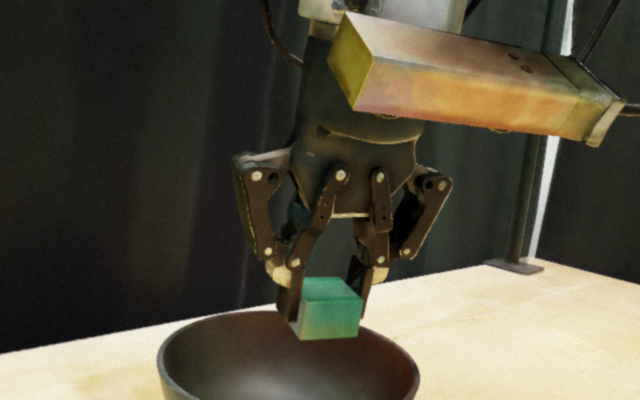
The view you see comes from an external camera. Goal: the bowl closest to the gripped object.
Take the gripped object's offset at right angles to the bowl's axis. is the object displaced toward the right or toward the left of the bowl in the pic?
toward the right
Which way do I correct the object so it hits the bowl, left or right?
left
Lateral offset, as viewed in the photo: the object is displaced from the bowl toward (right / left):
Right
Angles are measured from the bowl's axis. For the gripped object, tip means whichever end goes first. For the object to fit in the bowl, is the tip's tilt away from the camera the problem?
Yes
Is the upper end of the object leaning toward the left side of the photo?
No
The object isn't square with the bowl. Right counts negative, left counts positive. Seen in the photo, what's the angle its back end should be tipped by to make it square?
3.2°
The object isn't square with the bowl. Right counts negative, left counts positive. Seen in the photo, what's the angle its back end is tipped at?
-3.2°
